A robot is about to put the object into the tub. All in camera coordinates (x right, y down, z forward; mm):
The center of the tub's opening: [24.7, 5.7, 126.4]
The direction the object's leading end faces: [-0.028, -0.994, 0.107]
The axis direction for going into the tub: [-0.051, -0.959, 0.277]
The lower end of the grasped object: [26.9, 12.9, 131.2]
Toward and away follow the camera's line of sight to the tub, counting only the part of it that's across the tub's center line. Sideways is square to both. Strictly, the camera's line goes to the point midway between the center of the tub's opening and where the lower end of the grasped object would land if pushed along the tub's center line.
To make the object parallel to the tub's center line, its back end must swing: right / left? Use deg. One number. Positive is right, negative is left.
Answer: +3
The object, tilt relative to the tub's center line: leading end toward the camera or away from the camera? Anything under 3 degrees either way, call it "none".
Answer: toward
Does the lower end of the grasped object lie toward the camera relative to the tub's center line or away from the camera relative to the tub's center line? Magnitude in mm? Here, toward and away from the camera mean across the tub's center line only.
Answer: away, 7 mm
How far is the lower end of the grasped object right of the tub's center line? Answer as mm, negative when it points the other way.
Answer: 0
